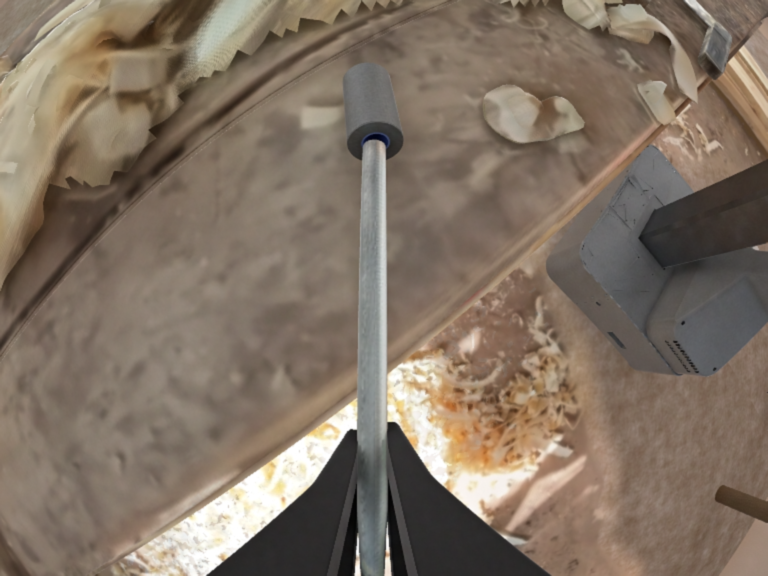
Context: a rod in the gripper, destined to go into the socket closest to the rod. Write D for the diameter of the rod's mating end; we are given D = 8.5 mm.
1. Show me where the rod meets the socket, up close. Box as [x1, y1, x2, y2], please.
[310, 110, 420, 220]
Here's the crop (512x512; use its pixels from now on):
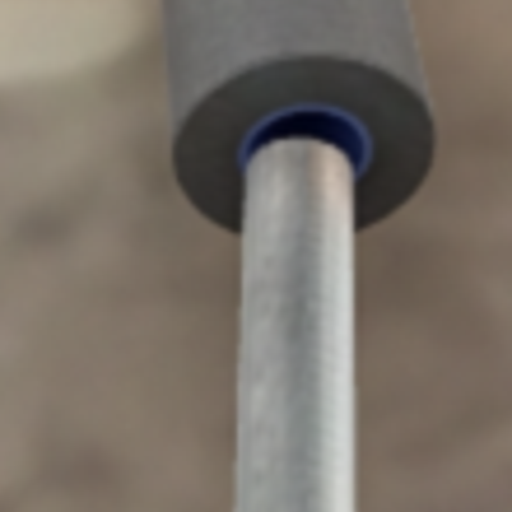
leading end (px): (299, 166)
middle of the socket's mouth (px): (305, 154)
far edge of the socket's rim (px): (311, 195)
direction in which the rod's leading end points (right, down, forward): [0.00, -0.93, 0.37]
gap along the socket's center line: 2 mm
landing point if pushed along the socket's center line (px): (296, 152)
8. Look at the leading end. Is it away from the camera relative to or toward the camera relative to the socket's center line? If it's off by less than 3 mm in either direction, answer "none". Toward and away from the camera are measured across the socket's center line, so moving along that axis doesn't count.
none
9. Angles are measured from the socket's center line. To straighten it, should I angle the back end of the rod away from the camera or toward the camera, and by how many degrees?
Toward the camera, 2 degrees
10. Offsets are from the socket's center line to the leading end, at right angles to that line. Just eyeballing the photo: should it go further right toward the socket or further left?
It should go further right.
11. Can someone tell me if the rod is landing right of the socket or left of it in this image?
It's landing left of it.
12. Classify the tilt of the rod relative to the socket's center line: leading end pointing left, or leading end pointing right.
right
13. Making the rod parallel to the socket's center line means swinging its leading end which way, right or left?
left
